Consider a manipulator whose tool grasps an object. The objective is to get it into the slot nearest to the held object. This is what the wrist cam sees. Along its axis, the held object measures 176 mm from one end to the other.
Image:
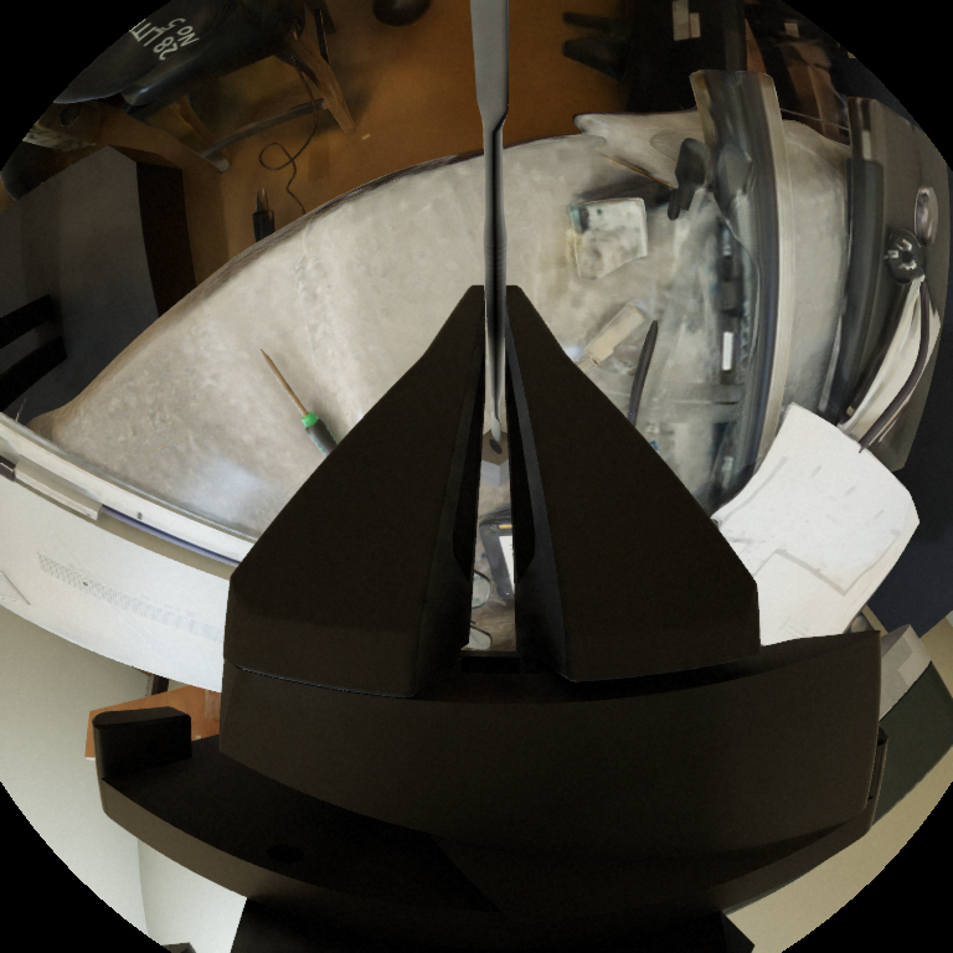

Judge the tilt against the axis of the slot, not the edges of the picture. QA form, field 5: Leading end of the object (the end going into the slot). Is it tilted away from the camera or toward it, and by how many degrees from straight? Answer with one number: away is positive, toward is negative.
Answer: 4°
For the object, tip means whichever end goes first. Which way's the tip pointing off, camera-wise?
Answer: Away from the camera.
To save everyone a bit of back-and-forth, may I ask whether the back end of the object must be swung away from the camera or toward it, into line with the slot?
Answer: Away
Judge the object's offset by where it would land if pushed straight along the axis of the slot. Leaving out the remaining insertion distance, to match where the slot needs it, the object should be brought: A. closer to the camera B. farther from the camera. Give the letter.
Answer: A
